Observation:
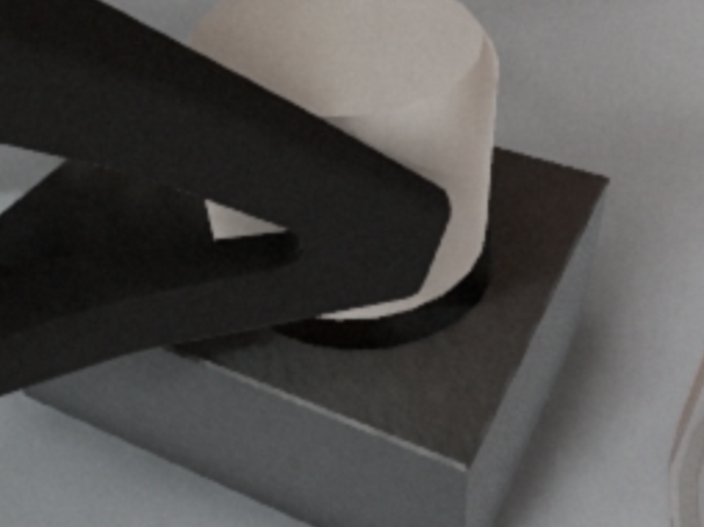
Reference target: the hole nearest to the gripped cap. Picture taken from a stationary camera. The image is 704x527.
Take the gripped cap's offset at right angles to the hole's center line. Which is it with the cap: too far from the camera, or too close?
Too close to the camera, 9.0 mm.

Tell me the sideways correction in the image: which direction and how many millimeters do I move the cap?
Right, 1.1 mm

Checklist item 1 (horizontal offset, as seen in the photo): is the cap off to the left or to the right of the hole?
Left
